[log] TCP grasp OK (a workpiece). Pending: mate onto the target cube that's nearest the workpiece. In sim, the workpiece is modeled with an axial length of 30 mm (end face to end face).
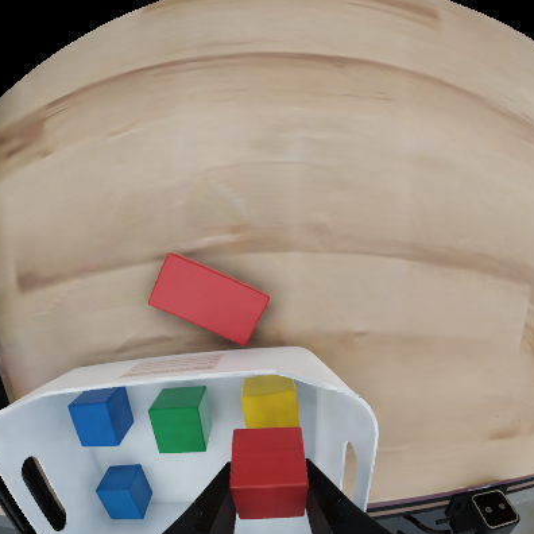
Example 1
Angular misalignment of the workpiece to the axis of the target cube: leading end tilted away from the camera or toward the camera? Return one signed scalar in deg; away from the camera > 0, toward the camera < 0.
-18
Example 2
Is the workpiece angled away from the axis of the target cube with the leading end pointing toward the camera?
yes
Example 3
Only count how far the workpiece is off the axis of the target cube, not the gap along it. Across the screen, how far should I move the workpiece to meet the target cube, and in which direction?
2.4 mm to the right
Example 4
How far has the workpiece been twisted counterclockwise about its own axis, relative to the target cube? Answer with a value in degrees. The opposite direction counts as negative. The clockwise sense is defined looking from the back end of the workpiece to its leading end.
-5
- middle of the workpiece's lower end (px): (268, 447)
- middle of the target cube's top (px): (271, 418)
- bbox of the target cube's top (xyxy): [239, 390, 301, 444]
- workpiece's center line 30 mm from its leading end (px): (270, 504)
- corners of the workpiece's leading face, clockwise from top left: (232, 427), (301, 425), (298, 464), (240, 466)
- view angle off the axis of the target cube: 30 deg
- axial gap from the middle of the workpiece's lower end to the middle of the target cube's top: 27.4 mm
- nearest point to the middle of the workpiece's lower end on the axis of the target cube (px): (273, 447)
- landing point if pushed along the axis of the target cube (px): (267, 418)
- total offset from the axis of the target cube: 2.4 mm
